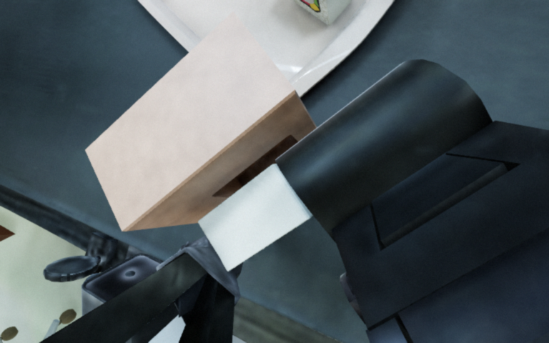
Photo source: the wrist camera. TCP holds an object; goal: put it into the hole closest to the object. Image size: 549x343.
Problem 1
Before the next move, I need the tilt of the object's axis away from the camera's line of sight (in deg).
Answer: 81.3°
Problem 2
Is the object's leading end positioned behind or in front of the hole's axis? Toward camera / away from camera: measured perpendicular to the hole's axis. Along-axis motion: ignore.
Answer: In front
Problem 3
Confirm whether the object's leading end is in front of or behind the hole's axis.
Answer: In front
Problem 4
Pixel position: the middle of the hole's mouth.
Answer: (266, 172)
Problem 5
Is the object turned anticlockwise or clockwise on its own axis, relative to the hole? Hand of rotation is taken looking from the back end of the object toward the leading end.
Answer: Anticlockwise
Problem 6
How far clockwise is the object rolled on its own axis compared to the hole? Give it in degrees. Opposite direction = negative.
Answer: -6.9
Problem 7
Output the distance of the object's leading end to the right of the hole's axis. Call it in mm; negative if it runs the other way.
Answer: -8.4
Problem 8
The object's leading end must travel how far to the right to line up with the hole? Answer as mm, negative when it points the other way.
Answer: 8.4
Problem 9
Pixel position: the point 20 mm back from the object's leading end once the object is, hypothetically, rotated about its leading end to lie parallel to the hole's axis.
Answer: (280, 229)
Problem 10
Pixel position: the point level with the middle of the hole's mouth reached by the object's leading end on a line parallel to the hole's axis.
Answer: (248, 180)
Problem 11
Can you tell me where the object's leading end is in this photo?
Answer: (253, 188)
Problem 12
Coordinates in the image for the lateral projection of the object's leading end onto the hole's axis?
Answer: (271, 179)
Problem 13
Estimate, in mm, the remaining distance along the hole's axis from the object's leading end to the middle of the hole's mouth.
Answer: 4.1 mm
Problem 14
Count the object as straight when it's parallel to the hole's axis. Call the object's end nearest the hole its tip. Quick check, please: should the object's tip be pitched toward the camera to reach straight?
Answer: No
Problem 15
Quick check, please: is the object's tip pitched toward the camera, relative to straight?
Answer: Yes
